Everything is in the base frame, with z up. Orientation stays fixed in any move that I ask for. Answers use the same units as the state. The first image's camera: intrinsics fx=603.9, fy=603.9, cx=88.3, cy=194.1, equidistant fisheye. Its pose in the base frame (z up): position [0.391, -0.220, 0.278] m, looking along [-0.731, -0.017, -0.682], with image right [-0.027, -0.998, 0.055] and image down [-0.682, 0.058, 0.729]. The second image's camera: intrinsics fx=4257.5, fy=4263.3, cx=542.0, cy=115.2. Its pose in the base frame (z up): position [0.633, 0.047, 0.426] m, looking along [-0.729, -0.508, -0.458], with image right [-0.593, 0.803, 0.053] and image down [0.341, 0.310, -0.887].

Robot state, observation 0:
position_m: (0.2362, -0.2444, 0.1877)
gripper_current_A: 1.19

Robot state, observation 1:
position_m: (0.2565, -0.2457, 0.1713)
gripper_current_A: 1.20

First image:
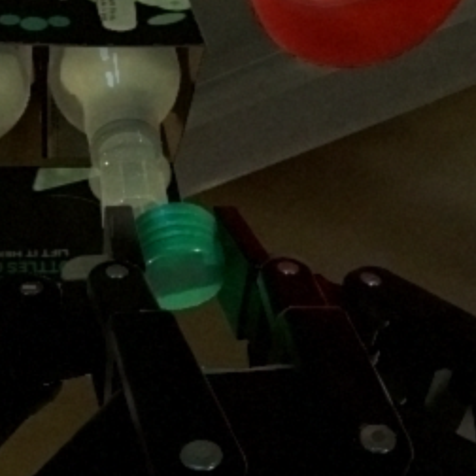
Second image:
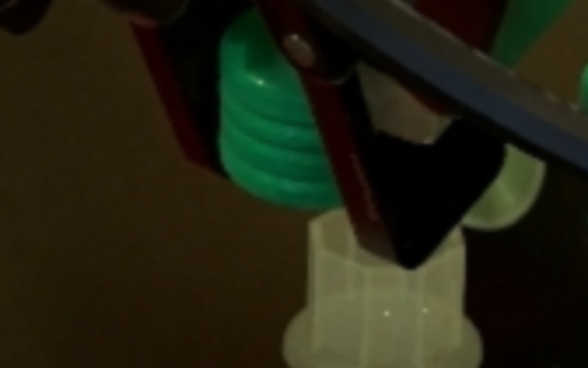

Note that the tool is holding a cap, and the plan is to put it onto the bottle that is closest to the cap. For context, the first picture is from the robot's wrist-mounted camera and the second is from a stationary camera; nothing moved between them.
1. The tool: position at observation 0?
(0.2362, -0.2444, 0.1877)
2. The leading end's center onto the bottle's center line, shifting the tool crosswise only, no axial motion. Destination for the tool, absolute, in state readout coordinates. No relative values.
(0.2546, -0.2363, 0.1713)
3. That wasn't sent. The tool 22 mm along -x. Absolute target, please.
(0.2345, -0.2457, 0.1713)
